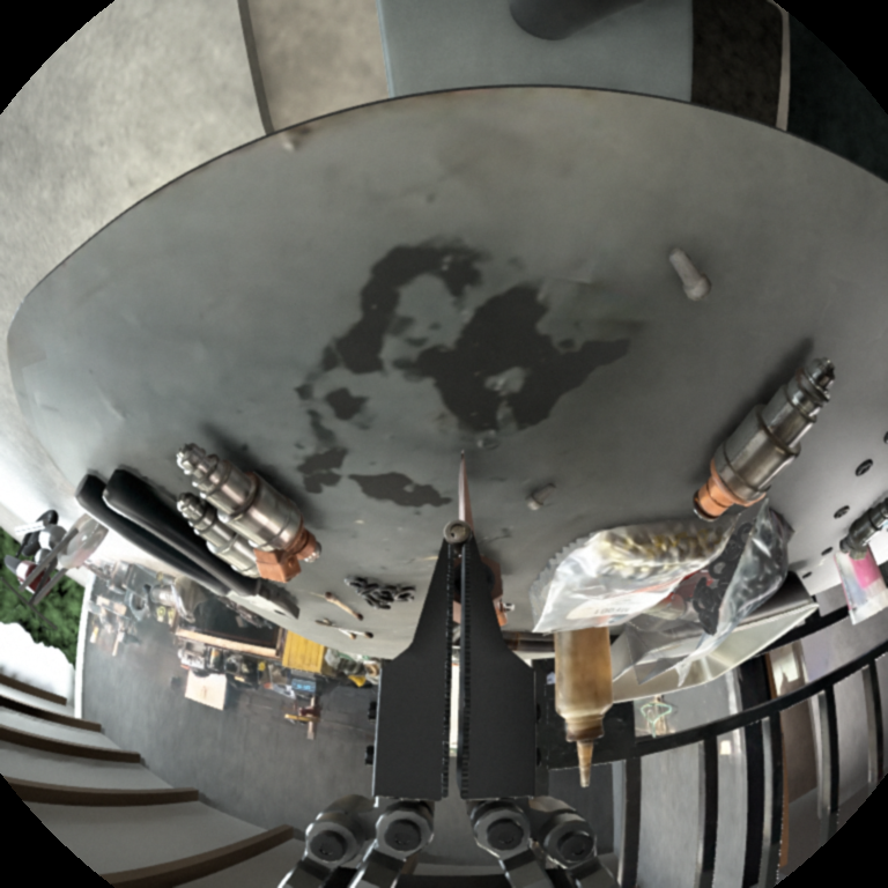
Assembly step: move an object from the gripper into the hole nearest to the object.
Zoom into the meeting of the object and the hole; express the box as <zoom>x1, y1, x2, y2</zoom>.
<zoom>390, 470, 520, 600</zoom>
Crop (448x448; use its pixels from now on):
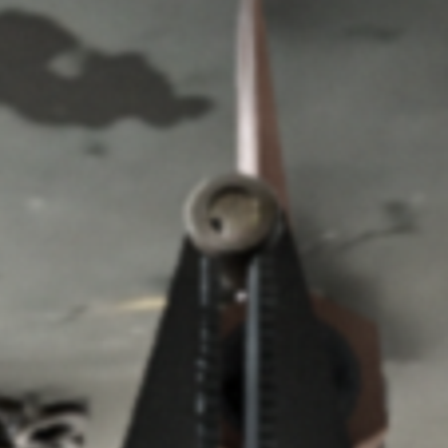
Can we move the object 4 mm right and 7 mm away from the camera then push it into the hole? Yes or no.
No. That move goes the wrong way. Tilt the object's tail end 7° right and 10° away from the camera, pivoting on its leading end. Move the object 4 mm right and 7 mm towards the camera. Then slide it straight in.
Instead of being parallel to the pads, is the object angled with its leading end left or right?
Right
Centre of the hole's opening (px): [286, 378]
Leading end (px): [250, 275]
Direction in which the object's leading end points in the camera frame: [0.12, 0.53, 0.84]
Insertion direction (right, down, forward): [-0.04, 0.64, 0.77]
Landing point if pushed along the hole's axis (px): [248, 281]
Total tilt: 12°
